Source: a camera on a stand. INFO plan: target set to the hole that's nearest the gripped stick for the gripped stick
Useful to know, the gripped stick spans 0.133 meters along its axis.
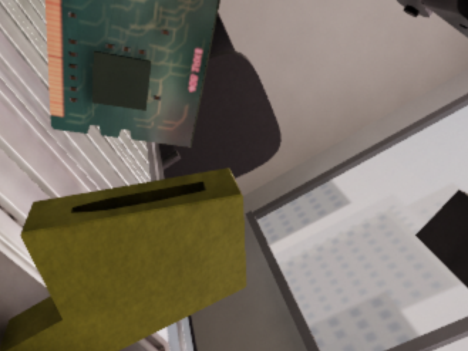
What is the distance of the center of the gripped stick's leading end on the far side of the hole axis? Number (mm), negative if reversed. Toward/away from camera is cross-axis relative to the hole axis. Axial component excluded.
+1
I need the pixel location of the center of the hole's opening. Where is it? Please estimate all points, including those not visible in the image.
(138, 198)
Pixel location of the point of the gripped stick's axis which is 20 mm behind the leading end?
(131, 34)
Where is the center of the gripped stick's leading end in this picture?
(123, 137)
